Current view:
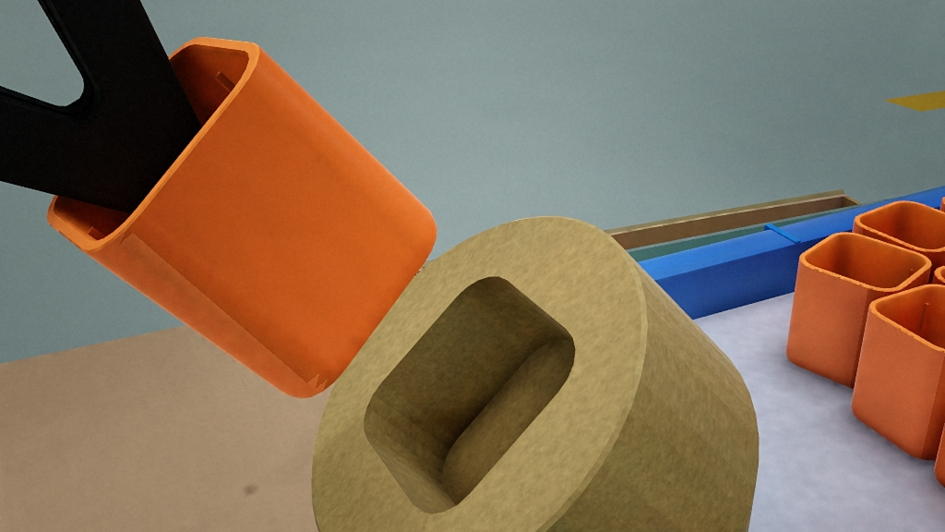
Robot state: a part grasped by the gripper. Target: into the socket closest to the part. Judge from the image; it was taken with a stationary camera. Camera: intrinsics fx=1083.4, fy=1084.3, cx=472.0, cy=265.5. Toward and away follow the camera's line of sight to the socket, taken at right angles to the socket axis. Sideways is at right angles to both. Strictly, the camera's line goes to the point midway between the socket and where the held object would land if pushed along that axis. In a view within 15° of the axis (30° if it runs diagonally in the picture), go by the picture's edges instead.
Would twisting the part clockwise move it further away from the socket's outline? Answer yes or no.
No
